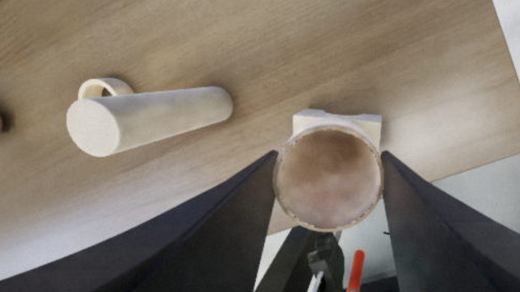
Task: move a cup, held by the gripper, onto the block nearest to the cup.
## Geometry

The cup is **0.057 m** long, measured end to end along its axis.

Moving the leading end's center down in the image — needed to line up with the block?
No
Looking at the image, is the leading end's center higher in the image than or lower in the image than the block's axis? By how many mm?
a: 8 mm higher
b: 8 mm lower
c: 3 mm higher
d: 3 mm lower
d
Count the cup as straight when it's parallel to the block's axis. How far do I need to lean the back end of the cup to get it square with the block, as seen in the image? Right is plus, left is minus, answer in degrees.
-11°
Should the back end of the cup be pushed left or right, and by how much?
Left, 11°
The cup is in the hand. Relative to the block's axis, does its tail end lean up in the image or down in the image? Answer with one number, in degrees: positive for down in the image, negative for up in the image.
-5
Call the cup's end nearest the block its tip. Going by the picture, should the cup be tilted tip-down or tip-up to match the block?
tip-up
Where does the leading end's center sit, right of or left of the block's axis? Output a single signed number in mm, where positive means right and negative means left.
1
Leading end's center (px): x=332, y=148
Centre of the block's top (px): x=335, y=139
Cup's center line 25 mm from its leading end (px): x=331, y=158
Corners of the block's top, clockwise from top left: x=292, y=114, x=381, y=122, x=377, y=164, x=292, y=154
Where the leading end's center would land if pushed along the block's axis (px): x=336, y=143
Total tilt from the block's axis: 12 deg
